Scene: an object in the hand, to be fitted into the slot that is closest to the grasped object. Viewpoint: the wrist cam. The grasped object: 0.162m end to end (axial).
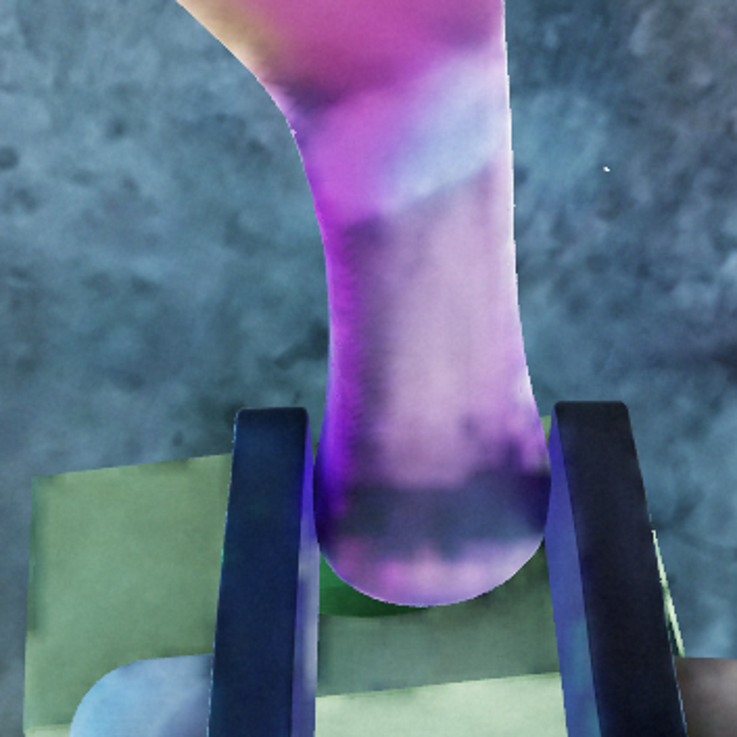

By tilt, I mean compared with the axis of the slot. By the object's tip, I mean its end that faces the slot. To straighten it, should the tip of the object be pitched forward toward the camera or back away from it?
The tip should be pitched forward toward the camera.
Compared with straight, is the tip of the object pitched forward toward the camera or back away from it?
The tip is pitched back away from the camera.
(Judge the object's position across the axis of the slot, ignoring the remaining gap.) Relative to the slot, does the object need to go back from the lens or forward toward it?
Back from the lens, 4 mm.
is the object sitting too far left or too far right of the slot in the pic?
too far right
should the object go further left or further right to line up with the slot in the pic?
further left
